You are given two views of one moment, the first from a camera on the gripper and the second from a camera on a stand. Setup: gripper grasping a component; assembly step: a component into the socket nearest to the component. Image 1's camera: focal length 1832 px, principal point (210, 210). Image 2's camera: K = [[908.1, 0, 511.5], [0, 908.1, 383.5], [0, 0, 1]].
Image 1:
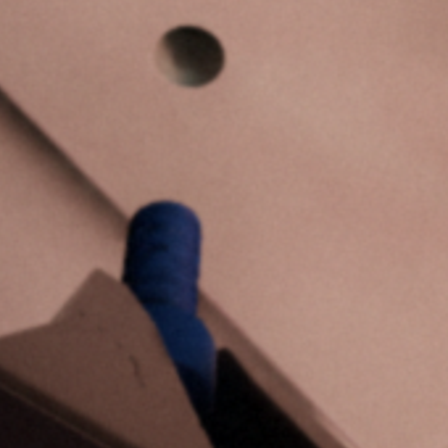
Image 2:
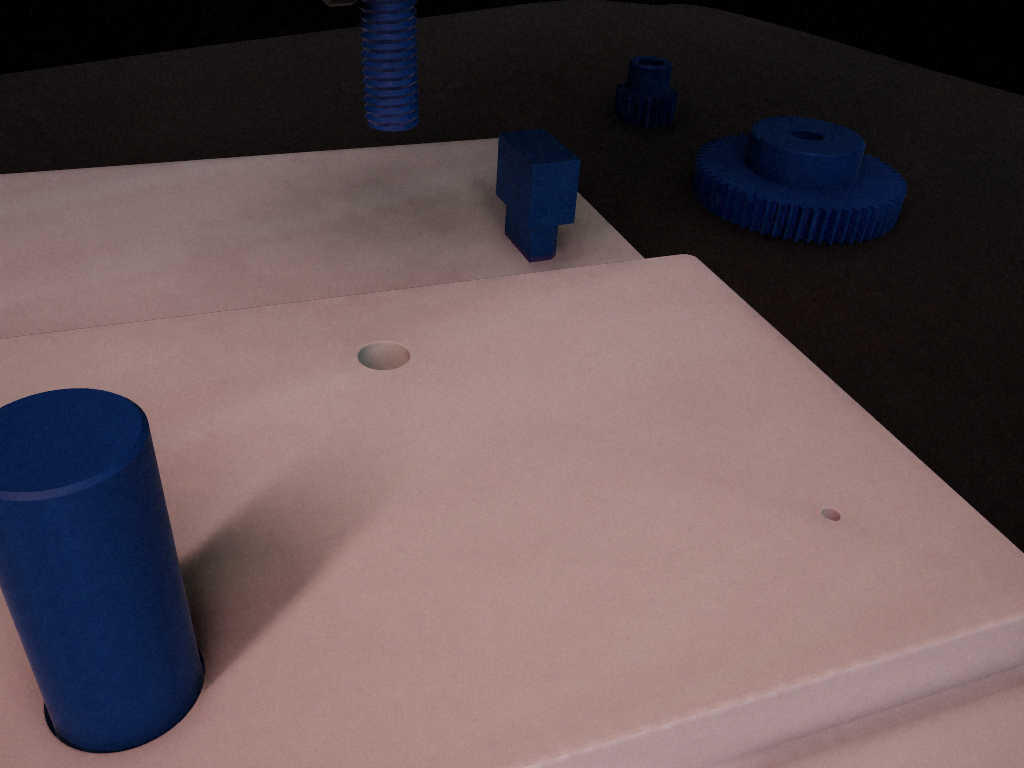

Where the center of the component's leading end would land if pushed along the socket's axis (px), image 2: (397, 358)
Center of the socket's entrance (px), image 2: (383, 355)
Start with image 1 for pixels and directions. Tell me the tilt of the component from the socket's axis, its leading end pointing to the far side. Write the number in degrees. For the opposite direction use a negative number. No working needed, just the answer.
-1
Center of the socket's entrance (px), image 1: (188, 57)
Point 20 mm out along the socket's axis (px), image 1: (178, 140)
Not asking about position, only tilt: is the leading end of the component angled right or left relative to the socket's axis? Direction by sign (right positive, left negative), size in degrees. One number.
-1
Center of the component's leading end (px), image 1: (165, 230)
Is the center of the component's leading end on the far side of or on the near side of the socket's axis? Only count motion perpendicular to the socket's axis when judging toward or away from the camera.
Near side
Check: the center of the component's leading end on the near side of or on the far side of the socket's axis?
Near side
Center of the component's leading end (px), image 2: (392, 121)
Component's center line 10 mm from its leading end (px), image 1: (159, 286)
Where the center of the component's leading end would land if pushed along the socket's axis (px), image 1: (188, 40)
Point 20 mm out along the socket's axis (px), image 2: (381, 253)
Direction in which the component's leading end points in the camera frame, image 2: [-0.04, 0.81, 0.58]
